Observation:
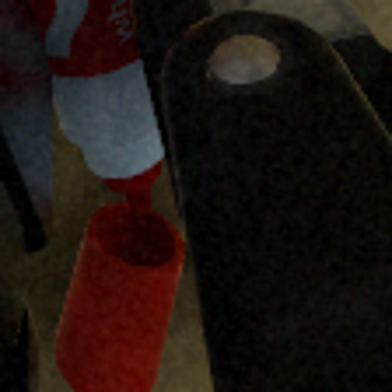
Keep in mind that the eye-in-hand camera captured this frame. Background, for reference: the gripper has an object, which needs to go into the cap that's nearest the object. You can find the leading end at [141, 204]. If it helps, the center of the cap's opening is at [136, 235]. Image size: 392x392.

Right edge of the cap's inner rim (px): [176, 248]
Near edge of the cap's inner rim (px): [129, 263]
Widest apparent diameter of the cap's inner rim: 83 px
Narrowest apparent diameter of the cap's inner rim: 55 px
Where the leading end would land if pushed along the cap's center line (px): [126, 264]
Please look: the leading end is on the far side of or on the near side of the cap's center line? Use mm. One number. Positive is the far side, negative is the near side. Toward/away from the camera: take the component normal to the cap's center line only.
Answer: -7
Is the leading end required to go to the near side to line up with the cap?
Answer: No
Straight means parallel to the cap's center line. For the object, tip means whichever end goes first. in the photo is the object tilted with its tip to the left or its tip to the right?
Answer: right
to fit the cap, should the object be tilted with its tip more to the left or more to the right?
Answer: left
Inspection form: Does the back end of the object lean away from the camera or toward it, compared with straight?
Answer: The back end leans 11° toward the camera.
